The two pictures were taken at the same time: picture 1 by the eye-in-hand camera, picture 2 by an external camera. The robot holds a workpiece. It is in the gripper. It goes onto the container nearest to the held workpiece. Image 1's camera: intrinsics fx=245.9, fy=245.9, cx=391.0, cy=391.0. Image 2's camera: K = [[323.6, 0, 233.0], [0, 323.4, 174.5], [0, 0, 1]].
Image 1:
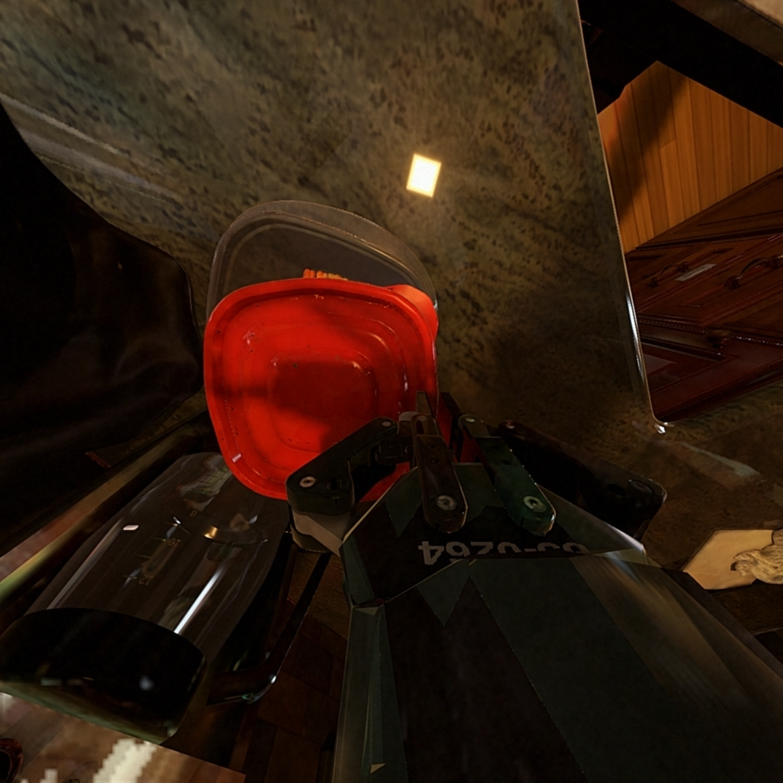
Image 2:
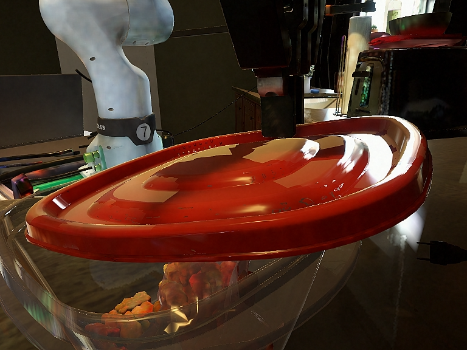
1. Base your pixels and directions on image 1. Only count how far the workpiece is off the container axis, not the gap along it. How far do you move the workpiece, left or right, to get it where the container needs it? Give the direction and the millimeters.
8.8 mm left

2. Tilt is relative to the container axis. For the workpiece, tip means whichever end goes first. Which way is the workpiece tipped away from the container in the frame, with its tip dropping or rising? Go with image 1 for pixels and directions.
dropping

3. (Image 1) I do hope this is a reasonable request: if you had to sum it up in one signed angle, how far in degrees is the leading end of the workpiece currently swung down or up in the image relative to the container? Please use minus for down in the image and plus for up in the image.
-10.3°

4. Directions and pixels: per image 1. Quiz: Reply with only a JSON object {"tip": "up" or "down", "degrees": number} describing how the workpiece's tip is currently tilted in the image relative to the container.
{"tip": "down", "degrees": 10.3}

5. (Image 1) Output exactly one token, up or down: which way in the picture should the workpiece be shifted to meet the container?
up
